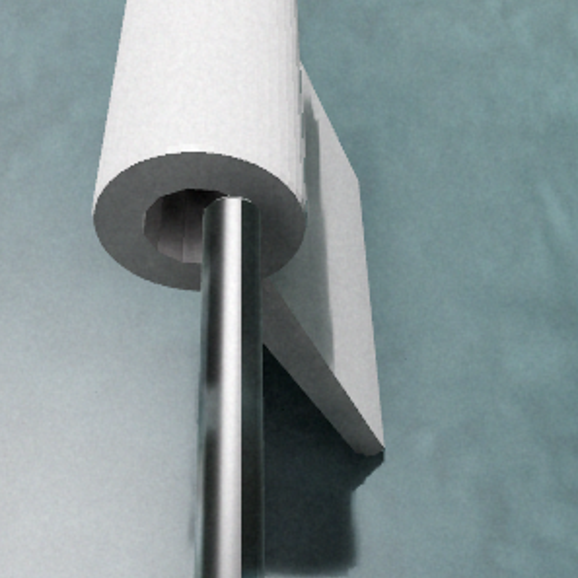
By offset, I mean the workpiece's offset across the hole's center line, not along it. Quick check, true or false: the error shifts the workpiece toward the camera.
True
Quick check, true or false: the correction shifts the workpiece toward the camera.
False
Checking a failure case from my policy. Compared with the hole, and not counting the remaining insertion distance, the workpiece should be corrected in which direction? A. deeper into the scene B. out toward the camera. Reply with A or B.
A
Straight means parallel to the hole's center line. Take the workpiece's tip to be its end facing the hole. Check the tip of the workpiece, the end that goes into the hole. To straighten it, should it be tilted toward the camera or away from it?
Away from it
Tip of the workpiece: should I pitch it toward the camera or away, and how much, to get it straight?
Away, 10°
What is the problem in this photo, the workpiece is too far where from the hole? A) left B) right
B
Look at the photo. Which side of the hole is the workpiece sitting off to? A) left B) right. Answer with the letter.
B
